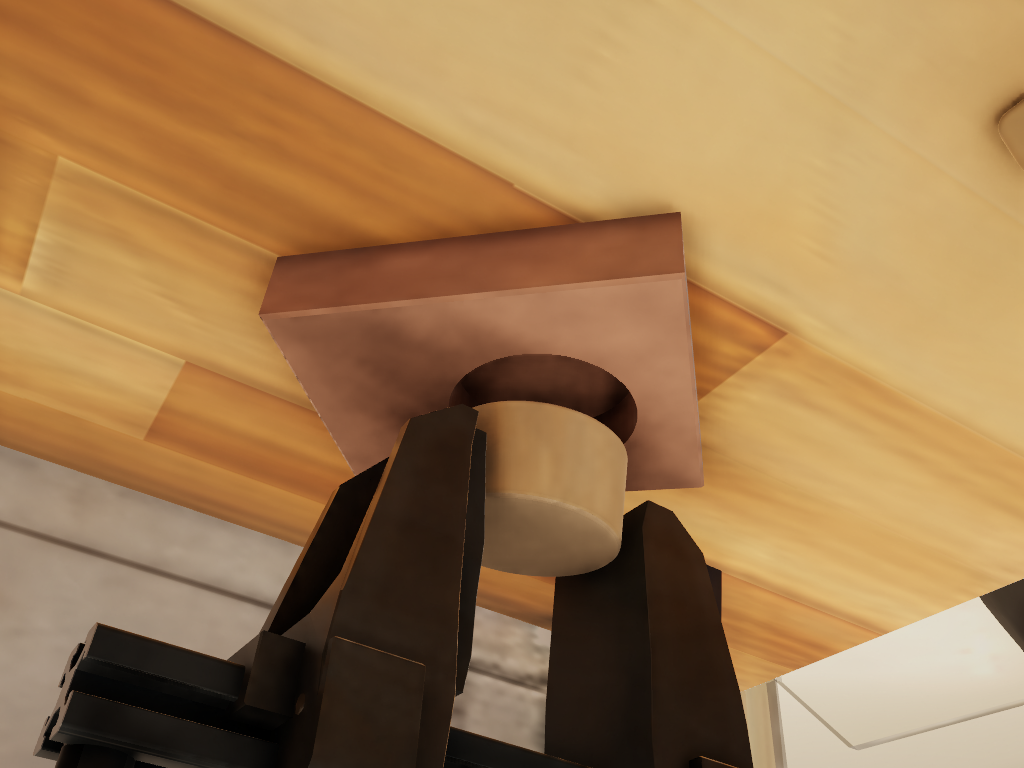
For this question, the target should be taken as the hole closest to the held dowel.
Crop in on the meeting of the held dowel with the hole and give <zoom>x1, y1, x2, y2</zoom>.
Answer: <zoom>320, 210, 700, 590</zoom>
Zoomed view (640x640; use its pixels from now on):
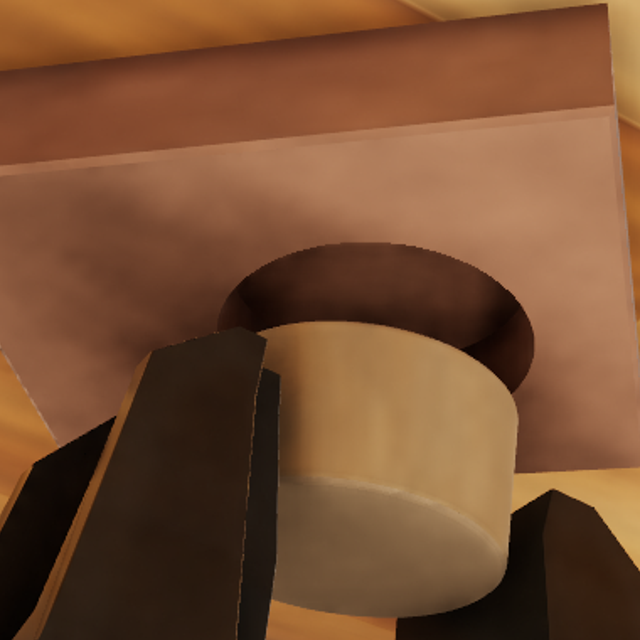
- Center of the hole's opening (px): (374, 346)
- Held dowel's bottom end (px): (362, 401)
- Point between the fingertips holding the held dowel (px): (352, 463)
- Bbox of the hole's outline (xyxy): [216, 242, 534, 435]
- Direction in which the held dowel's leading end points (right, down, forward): [0.13, -0.83, 0.54]
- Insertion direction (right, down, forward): [0.07, -0.77, 0.63]
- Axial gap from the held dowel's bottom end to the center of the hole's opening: 4 mm
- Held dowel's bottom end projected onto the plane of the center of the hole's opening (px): (364, 365)
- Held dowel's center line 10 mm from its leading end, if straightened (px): (355, 500)

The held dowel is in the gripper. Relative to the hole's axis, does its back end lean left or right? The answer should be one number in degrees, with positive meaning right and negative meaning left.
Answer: -4

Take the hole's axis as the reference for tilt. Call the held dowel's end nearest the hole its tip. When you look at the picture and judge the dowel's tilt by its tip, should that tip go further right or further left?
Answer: The tip should go further left.

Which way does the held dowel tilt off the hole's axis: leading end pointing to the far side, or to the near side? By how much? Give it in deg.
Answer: Near side, 6°

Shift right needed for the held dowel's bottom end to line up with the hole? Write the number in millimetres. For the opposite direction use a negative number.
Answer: +1

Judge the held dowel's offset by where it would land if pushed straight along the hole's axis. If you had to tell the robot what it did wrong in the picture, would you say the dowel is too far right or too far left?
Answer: I'd say it's too far left.

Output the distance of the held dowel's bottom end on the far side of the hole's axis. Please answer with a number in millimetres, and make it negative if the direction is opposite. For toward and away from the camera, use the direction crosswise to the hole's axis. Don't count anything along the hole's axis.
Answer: +3

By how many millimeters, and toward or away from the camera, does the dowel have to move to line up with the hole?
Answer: 3 mm toward the camera.
